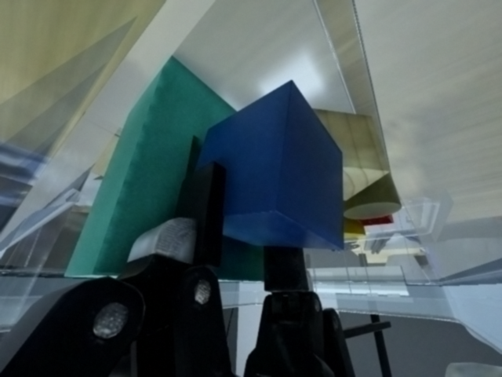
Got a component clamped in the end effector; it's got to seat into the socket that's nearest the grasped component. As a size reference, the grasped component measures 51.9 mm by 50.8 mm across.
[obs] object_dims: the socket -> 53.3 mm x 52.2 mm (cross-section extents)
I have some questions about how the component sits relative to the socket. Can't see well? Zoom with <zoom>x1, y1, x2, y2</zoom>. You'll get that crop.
<zoom>110, 60, 380, 330</zoom>
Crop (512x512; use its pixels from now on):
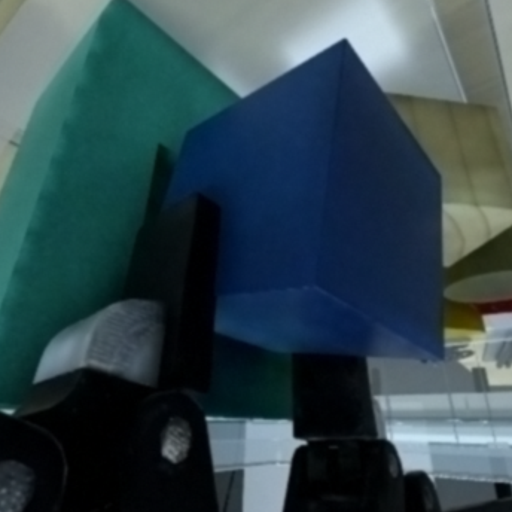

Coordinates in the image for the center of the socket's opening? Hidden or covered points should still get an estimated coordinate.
(219,252)

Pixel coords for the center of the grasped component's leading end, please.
(233,247)

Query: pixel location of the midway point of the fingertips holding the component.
(265,259)

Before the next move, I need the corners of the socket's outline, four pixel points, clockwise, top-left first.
(158,142), (274,214), (273,350), (125,315)

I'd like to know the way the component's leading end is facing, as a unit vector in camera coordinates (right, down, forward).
[-0.74, 0.15, 0.66]

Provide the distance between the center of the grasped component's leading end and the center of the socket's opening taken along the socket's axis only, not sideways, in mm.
6.3

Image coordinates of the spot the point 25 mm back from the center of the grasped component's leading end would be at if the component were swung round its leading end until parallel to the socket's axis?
(299,222)

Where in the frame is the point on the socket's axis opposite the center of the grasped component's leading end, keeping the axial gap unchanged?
(233,246)

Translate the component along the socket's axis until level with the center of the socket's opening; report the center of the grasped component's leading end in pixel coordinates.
(219,253)

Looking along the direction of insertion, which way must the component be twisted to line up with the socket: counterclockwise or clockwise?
counterclockwise

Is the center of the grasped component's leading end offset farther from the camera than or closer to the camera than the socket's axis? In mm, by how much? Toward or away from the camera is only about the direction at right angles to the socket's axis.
0.2 mm closer

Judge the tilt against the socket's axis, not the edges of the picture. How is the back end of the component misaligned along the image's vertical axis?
Tilted down

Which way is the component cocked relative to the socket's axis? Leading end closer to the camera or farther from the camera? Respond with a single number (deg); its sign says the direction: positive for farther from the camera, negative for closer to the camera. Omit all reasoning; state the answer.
5

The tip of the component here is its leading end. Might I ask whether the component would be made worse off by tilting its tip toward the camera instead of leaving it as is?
No
